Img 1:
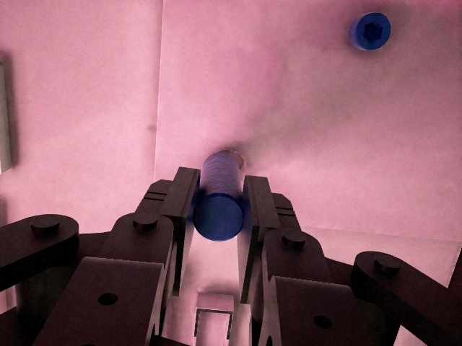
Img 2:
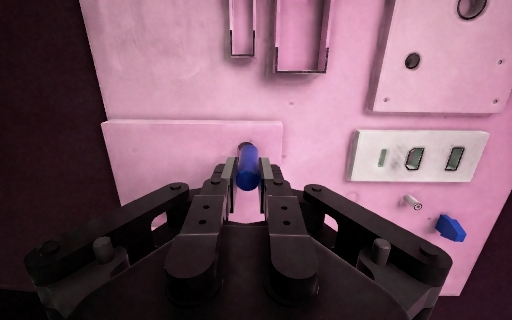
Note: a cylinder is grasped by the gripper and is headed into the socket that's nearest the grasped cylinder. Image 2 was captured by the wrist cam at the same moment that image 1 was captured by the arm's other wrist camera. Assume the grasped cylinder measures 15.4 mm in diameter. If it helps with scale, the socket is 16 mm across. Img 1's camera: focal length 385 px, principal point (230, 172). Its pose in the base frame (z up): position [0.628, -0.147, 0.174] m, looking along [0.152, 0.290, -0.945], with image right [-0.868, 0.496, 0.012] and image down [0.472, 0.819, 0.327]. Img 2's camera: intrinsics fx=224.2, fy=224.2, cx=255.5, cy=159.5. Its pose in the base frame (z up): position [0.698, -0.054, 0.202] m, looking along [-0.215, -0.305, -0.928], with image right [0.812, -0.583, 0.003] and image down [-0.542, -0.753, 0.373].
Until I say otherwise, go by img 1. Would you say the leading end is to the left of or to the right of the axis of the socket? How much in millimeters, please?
2.7 mm left
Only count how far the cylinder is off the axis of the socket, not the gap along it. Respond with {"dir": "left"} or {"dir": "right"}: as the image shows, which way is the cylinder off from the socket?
{"dir": "left"}
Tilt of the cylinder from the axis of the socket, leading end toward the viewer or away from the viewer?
away
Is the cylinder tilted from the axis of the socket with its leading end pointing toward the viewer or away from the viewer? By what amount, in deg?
2.1° away
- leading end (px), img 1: (220, 170)
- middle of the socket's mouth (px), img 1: (227, 168)
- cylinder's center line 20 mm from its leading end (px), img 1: (219, 186)
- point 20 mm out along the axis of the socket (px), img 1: (227, 185)
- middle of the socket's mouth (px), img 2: (246, 151)
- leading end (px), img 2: (249, 152)
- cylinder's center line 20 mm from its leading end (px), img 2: (248, 162)
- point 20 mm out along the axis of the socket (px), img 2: (245, 159)
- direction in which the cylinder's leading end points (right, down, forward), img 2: [0.00, -0.41, 0.91]
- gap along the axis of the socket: 3.7 mm
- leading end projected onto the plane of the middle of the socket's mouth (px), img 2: (249, 151)
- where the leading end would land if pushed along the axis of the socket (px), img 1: (220, 167)
